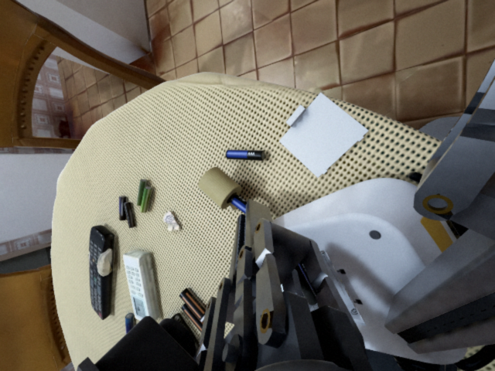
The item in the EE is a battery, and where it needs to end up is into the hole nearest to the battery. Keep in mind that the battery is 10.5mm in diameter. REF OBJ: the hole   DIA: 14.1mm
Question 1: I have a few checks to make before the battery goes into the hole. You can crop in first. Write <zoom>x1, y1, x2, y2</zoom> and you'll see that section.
<zoom>190, 170, 290, 270</zoom>
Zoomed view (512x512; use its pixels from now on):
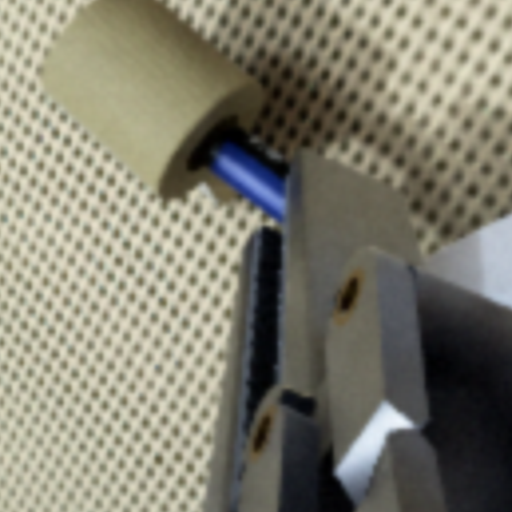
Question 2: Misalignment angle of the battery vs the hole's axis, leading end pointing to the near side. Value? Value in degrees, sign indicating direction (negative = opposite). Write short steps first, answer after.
If it were straight, the battery would be seen about 73° from end-on
It's seen about 70° from end-on
Its back end leans 73 - 70 = 3° to the near side, so its leading end points to the far side
So: -3
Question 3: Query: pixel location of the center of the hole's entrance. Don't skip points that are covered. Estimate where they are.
[213, 143]
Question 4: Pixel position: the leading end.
[221, 145]
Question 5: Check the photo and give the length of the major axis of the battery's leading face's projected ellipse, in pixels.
55 px
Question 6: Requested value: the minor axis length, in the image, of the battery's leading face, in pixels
19 px
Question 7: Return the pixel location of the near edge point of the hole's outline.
[204, 135]
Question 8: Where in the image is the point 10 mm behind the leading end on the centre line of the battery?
[261, 175]
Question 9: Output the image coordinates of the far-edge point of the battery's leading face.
[228, 151]
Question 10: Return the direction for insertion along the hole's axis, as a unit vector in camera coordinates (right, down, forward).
[-0.74, -0.61, 0.29]
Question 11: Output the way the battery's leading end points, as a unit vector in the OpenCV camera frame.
[-0.78, -0.54, 0.32]
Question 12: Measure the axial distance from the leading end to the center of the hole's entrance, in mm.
1.6 mm
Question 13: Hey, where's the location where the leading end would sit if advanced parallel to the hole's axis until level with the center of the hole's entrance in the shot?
[215, 140]
